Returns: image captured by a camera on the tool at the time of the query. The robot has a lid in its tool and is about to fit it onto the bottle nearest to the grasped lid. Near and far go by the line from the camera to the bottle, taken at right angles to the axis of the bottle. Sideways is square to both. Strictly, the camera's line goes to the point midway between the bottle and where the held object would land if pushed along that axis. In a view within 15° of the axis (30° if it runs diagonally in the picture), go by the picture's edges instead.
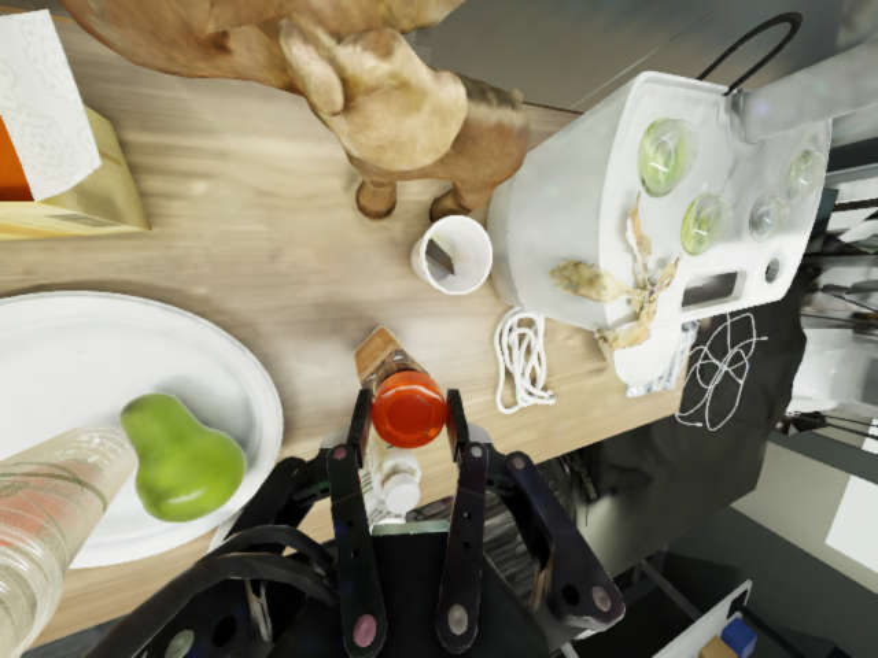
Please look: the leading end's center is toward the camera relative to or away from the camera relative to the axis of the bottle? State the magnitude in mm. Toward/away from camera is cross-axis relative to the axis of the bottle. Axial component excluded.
Away, 0.8 mm
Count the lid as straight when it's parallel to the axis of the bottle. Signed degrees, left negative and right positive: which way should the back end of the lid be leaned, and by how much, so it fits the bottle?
+11.8°
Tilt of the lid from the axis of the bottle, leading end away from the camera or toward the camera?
Away
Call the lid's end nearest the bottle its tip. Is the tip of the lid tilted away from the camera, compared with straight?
Yes
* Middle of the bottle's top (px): [404, 394]
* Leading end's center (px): [409, 403]
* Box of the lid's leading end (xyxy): [373, 370, 443, 435]
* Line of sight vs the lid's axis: 27.7°
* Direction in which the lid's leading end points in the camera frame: [-0.13, -0.21, 0.97]
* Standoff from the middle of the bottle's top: 12.8 mm
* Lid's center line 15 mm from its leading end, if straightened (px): [416, 415]
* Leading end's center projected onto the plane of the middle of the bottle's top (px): [404, 395]
